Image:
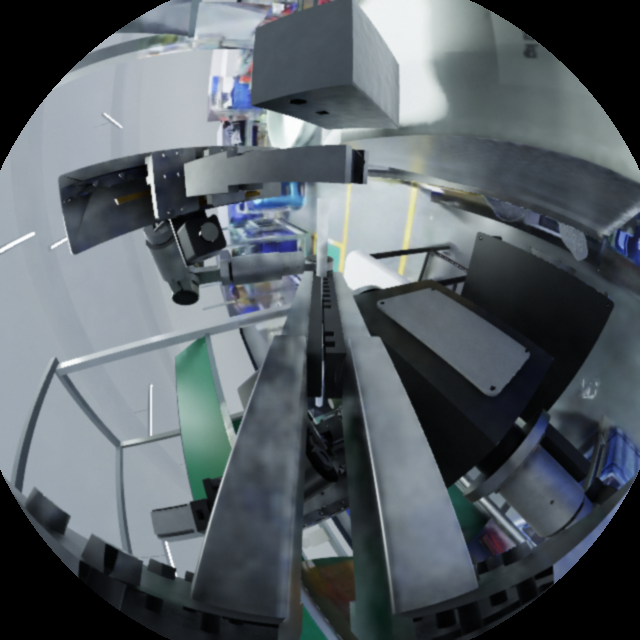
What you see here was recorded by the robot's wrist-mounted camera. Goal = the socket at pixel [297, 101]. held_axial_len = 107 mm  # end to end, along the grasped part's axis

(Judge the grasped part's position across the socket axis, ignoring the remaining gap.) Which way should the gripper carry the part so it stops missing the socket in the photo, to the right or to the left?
It should carry it to the left.
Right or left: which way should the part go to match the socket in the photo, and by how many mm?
Left, 9 mm
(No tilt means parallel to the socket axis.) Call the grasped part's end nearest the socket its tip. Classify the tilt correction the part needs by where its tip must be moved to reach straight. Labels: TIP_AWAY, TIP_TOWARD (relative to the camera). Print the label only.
TIP_AWAY
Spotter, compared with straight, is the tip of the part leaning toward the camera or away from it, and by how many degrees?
Toward the camera, 2°
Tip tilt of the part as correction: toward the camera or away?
As correction, the tip should be tilted 2° away from the camera.
